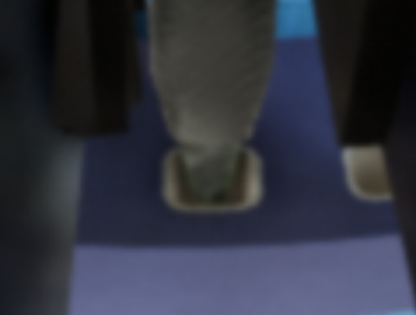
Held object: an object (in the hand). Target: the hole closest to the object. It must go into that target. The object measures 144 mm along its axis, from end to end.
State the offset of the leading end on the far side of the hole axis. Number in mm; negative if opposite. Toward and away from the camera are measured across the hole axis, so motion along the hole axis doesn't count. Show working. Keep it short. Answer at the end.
Leading end at (210, 202), hole at (212, 177)
Gap along the axis ≈ 0.4 mm
Pushed straight in, it lands at (210, 203)
Its miss has a component of 26.1 px towards the camera
Scale that way ≈ 5.8 px/mm
Offset = 26.1 / 5.8 = 4.5 mm
Final answer: -4.5

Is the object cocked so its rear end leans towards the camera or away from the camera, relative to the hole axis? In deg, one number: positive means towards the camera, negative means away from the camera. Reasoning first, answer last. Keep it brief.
If it were straight, the object would be seen about 30° from end-on
It's seen about 37° from end-on
Its rear end leans 37 - 30 = 7° away from the camera, so its leading end points towards the camera
Final answer: -7
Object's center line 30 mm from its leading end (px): (211, 49)
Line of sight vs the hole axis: 32 deg
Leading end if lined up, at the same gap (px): (212, 175)
